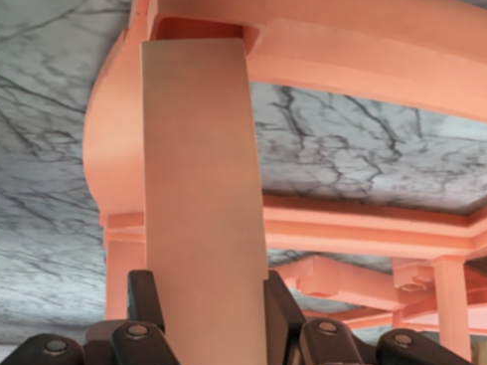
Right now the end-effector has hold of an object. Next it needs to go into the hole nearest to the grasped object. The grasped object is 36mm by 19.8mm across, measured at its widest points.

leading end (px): [191, 55]
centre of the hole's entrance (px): [206, 37]
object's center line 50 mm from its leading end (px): [200, 180]
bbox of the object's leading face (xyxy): [139, 38, 244, 73]
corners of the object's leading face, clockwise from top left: [139, 41], [244, 38], [239, 70], [143, 73]
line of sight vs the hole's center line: 53°
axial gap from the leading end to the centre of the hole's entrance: 6.9 mm
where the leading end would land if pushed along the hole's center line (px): [191, 40]

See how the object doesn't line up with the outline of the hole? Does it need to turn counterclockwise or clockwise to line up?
clockwise

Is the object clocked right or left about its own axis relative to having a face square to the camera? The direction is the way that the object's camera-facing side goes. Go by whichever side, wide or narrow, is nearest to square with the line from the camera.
right

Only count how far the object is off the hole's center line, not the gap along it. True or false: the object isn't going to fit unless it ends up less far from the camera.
True

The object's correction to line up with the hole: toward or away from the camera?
Toward

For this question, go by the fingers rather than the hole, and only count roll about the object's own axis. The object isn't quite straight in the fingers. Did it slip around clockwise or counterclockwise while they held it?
It slipped around counterclockwise, 8 degrees.

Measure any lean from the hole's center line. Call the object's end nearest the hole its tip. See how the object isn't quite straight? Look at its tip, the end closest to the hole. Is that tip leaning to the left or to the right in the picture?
Left

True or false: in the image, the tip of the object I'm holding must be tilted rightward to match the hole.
True

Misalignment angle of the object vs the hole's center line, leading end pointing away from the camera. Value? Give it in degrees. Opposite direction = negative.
+1
